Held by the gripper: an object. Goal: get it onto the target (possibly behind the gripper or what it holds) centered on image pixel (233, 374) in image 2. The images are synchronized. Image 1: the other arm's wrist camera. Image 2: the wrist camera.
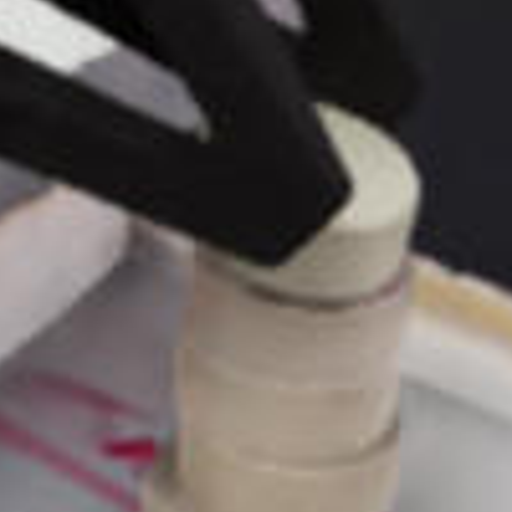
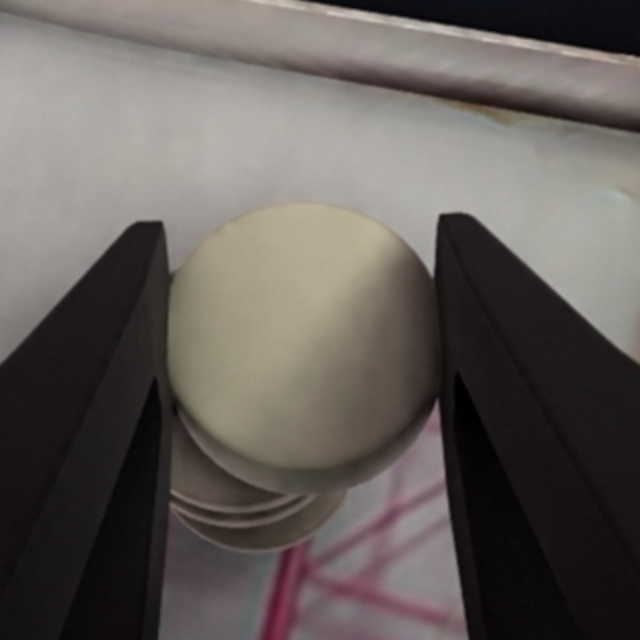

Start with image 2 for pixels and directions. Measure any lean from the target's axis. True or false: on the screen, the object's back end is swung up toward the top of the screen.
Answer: True
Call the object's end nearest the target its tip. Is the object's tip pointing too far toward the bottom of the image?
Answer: Yes
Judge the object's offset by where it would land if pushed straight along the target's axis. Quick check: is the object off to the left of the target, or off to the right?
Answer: It's off to the right.
